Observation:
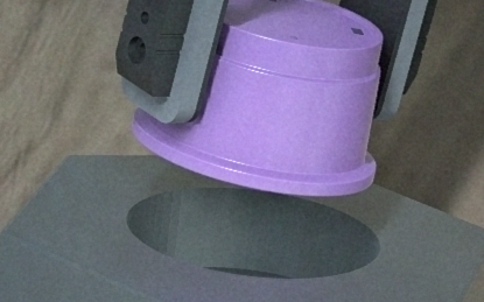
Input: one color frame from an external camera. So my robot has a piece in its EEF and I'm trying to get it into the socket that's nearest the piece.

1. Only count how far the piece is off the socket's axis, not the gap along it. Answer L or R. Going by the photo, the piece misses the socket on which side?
L
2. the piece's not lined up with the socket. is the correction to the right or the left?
to the right
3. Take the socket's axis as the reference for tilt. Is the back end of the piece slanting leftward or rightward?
It slants rightward.
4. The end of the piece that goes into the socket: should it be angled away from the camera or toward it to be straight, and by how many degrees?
Away from the camera, 3°
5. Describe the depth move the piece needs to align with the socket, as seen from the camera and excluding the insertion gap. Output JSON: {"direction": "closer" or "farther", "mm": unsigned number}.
{"direction": "closer", "mm": 2.3}
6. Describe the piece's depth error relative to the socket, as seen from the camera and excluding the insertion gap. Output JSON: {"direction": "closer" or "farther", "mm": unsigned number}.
{"direction": "farther", "mm": 2.3}
